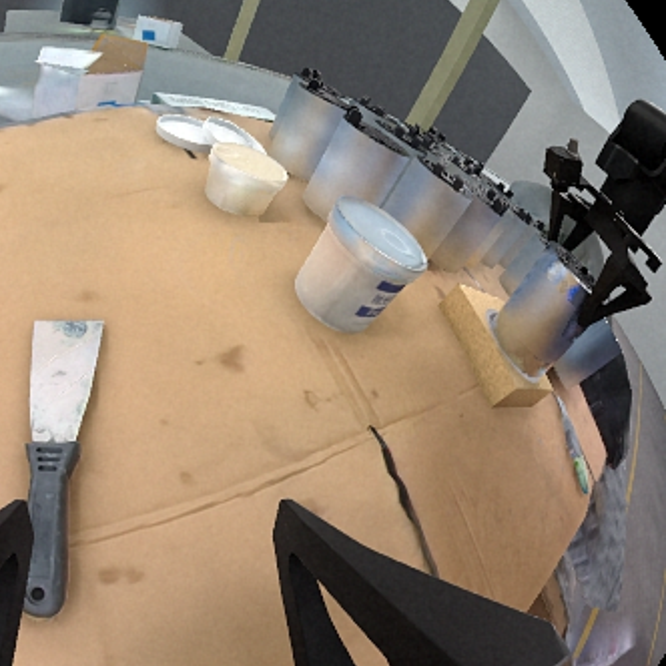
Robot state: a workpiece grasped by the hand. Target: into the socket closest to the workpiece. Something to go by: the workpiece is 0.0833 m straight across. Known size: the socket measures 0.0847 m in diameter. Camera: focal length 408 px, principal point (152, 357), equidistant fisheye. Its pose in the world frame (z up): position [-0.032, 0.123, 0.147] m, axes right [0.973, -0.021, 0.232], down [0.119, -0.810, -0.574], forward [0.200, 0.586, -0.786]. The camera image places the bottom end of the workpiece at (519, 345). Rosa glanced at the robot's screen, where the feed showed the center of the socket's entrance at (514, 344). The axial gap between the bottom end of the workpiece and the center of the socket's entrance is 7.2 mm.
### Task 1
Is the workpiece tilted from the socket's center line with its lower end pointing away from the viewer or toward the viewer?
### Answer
Away

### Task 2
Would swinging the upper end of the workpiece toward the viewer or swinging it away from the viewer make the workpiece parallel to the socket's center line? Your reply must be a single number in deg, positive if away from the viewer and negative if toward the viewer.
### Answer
+7

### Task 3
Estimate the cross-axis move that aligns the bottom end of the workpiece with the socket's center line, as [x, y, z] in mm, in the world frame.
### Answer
[7.4, 8.5, 0.0]

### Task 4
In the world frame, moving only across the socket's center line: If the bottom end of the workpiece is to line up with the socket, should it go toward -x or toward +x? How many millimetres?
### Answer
Unclear from this view: somewhere between 4.0 mm +x and 25.0 mm +x. I'd look again from closer, or from another side.

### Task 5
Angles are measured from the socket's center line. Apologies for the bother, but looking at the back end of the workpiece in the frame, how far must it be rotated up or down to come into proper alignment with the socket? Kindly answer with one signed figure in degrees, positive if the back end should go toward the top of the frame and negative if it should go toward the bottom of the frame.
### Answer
-5°

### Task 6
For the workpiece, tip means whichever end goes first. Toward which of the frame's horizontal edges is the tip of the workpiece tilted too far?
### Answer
Toward the bottom edge

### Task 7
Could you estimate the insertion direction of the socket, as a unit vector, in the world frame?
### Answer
[0.00, 0.00, -1.00]

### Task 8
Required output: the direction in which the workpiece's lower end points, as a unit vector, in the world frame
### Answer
[0.15, -0.04, -0.99]

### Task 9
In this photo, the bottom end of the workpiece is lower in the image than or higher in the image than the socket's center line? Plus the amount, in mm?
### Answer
Unclear from this view: probably between 3.0 mm lower and 13.0 mm lower. I'd look again from closer, or from another side.

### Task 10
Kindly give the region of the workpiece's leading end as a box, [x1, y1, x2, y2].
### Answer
[491, 316, 544, 377]

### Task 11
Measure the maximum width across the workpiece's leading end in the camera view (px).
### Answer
75 px

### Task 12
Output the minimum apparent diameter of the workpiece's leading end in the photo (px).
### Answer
30 px

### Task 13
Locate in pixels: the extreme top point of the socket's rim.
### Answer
(492, 313)

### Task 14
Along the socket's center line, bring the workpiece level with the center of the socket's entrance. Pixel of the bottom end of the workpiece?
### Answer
(514, 349)
